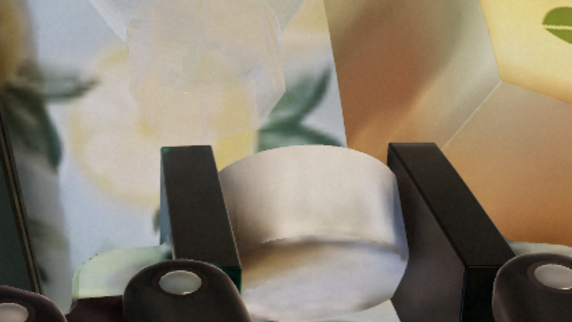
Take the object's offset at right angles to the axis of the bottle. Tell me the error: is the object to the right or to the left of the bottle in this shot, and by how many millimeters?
To the right, 11.8 millimeters

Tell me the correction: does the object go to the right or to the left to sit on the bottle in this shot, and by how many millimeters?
To the left, 11.8 millimeters

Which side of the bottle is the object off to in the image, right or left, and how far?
Right, 11.8 mm

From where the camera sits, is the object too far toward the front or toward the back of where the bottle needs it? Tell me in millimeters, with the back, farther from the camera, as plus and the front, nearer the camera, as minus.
+6.7 mm

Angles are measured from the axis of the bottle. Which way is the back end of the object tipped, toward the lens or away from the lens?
Away from the lens

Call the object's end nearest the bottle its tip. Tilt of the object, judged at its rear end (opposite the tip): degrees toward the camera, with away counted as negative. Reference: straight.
-10.2°

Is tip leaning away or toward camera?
toward
